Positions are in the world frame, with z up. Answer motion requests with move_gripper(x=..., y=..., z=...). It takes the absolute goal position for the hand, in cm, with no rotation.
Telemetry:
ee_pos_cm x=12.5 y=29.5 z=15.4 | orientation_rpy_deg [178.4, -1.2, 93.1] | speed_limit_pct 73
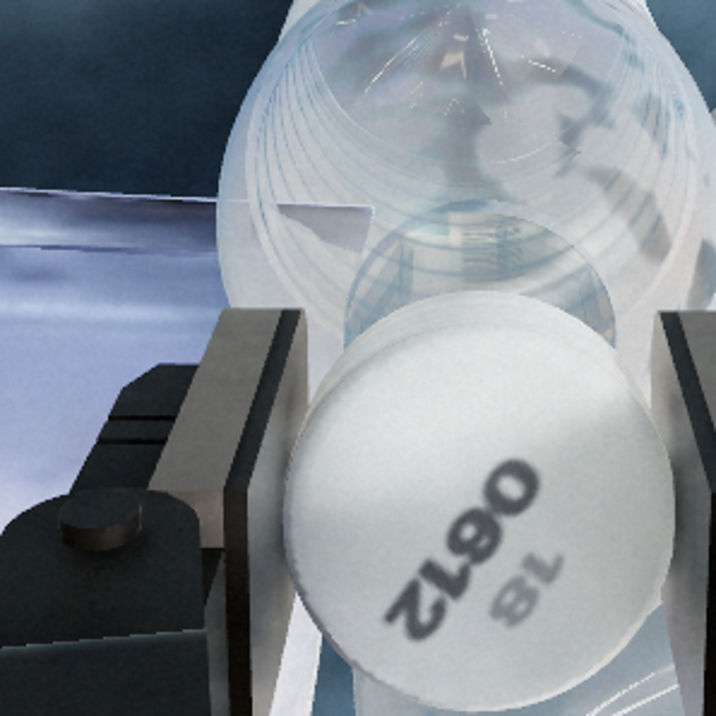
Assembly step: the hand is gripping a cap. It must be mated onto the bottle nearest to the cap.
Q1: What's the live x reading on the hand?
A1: 12.5 cm
